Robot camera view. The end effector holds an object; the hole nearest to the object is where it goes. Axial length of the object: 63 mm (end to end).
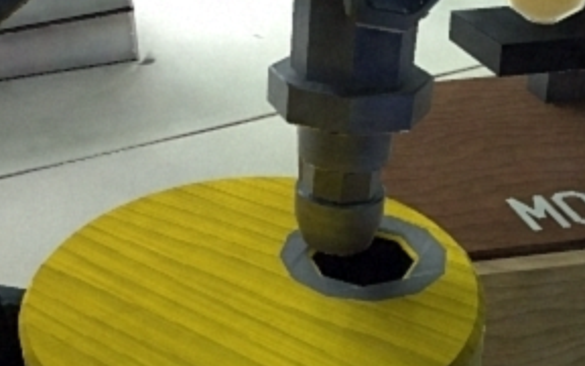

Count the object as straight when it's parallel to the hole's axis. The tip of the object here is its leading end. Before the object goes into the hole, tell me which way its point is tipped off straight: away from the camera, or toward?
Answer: Toward

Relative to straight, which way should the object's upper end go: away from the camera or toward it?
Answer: Its upper end should go toward the camera.

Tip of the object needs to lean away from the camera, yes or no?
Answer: Yes

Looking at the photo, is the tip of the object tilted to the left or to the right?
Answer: To the left.

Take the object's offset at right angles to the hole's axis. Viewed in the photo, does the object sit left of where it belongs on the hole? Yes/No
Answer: Yes

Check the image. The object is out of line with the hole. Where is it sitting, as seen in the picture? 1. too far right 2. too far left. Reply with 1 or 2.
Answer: 2

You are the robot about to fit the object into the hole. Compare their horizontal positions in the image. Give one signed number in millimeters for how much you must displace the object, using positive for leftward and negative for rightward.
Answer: -4 mm
